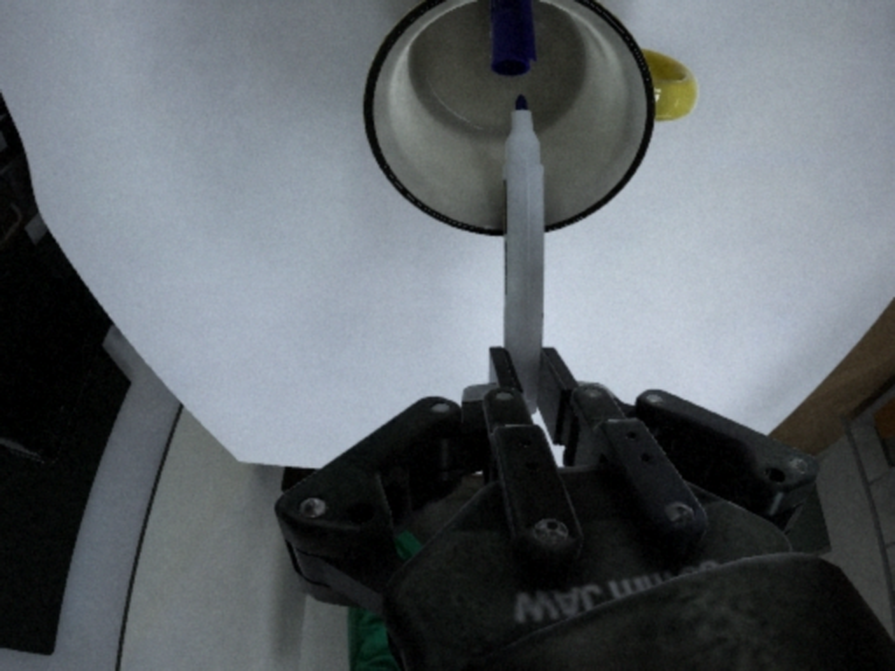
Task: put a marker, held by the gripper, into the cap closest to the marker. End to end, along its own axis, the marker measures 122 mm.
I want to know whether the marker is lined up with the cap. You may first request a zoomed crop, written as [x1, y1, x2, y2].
[450, 0, 630, 180]
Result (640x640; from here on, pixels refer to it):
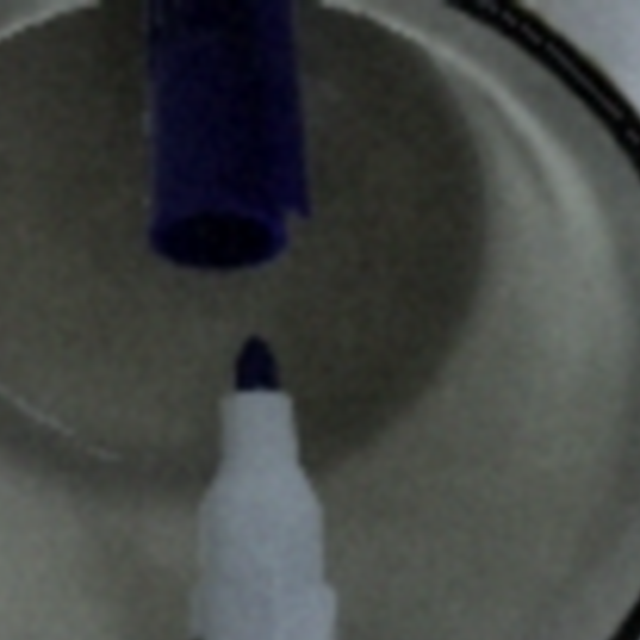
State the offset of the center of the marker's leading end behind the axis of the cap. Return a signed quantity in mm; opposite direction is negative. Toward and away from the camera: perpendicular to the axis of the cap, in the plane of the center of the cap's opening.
-5.9
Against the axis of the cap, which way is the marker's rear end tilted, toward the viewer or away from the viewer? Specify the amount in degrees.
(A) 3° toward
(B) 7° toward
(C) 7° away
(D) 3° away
C
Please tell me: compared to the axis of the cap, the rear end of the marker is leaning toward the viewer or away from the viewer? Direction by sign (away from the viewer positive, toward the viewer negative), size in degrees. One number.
7
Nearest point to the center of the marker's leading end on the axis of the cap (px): (219, 359)
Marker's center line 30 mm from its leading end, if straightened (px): (259, 596)
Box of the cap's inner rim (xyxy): [157, 212, 275, 268]
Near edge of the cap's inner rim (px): (215, 211)
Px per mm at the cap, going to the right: 8.9
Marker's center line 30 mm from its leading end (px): (263, 605)
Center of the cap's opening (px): (217, 241)
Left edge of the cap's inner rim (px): (157, 241)
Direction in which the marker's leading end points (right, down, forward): [-0.01, -0.98, -0.19]
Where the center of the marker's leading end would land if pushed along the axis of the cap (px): (250, 215)
